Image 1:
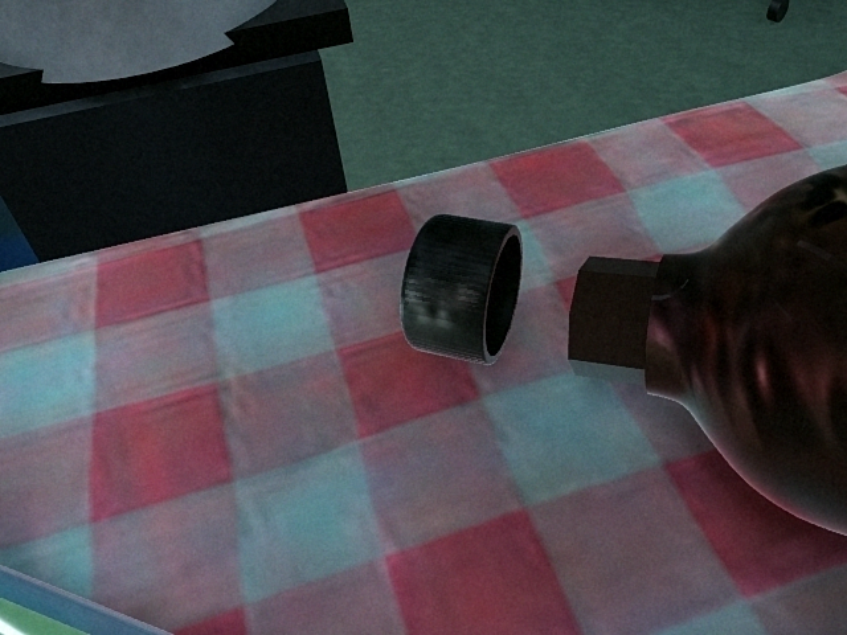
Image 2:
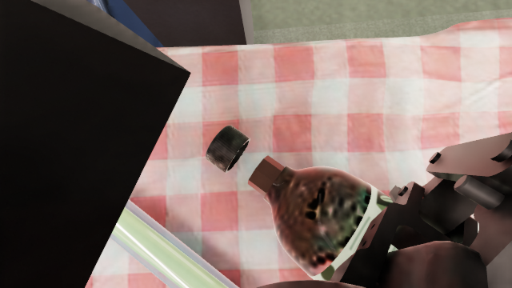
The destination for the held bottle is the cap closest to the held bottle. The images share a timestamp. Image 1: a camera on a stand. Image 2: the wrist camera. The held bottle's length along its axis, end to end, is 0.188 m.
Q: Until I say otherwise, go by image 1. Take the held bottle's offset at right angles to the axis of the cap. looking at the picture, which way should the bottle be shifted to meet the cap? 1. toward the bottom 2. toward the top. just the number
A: 2

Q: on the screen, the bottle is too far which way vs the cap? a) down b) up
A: a

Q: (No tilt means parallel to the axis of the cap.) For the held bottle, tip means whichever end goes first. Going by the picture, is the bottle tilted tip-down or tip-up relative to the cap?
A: tip-down

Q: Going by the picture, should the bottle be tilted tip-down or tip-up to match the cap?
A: tip-up

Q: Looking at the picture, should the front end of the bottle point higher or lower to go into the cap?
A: higher

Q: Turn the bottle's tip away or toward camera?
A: toward
